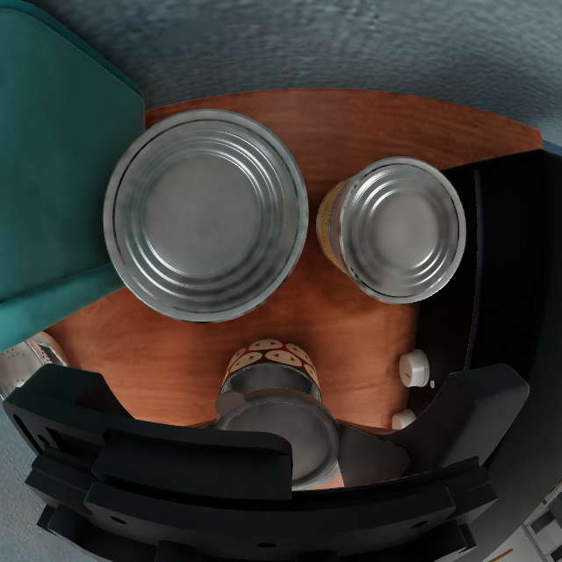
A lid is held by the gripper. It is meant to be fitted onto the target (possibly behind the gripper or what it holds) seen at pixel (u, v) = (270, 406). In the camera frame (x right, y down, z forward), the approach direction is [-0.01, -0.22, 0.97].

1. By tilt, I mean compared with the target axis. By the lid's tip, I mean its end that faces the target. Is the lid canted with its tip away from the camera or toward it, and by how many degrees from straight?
Tip away from the camera, 9°
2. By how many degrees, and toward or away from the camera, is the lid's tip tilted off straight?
9 degrees, away from the camera.
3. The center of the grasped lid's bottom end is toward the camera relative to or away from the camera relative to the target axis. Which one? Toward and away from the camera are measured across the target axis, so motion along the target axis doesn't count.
away
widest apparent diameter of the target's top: 104 px
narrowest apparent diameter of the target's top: 78 px
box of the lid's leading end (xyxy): [215, 387, 337, 480]
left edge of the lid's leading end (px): [215, 435]
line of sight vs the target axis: 39°
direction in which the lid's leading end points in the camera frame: [0.00, -0.06, 1.00]
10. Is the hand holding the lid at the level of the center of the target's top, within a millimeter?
no
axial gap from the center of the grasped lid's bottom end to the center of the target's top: 24.4 mm
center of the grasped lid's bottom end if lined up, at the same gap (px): [268, 433]
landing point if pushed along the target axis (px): [276, 412]
